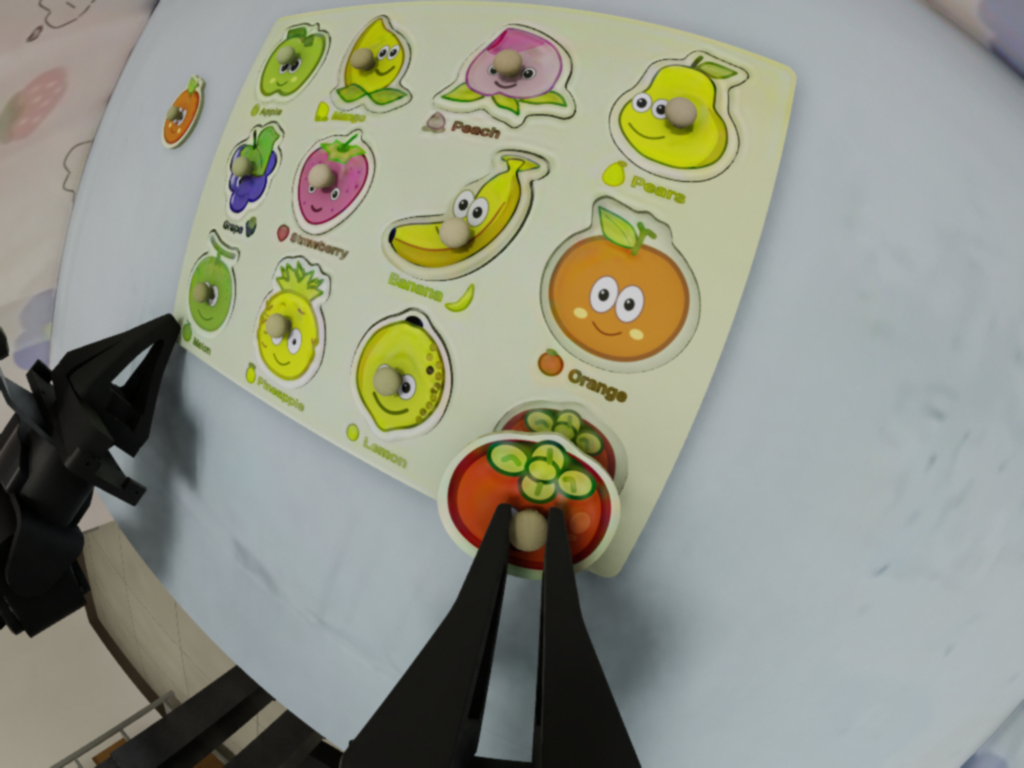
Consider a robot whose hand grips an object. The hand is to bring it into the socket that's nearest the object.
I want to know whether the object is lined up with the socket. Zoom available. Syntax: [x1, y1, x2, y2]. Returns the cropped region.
[340, 350, 690, 700]
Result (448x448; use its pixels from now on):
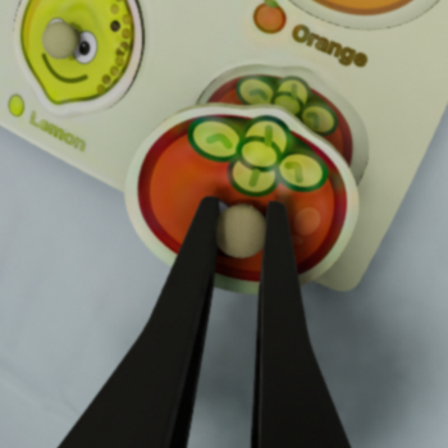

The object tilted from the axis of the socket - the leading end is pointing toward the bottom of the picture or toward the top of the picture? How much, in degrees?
2° up

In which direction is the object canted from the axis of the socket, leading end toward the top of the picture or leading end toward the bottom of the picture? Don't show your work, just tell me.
Up

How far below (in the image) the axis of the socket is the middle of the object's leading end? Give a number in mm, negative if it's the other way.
2.0

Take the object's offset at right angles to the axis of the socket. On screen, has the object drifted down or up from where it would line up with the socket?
Down

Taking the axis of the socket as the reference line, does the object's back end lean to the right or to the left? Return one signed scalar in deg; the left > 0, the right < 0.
-10

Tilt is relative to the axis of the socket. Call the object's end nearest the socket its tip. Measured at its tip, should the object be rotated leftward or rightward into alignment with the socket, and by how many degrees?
Rightward, 10°
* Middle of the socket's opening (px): [275, 146]
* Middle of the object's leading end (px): [241, 198]
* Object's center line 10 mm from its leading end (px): [238, 216]
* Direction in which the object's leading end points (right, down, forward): [0.10, -0.14, 0.99]
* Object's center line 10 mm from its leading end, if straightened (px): [230, 214]
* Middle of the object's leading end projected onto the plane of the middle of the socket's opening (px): [273, 152]
